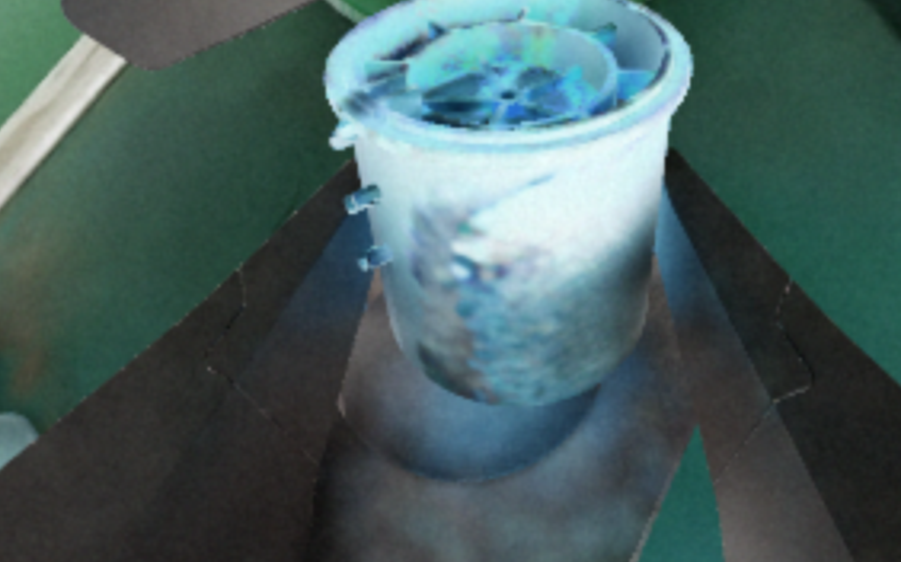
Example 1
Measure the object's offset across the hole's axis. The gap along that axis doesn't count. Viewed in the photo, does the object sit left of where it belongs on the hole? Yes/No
No

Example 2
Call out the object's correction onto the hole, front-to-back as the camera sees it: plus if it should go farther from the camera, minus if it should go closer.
-4.4 mm

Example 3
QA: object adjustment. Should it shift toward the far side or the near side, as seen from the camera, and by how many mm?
Near side, 4.4 mm

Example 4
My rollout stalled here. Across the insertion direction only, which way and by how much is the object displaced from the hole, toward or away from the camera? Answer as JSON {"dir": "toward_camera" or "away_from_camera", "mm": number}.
{"dir": "away_from_camera", "mm": 4.4}

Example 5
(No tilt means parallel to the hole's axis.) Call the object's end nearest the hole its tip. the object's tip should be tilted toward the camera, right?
no

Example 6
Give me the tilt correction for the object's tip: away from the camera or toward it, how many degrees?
Away from the camera, 11°

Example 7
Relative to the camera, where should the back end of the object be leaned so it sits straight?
Toward the camera

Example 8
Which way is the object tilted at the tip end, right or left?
Right
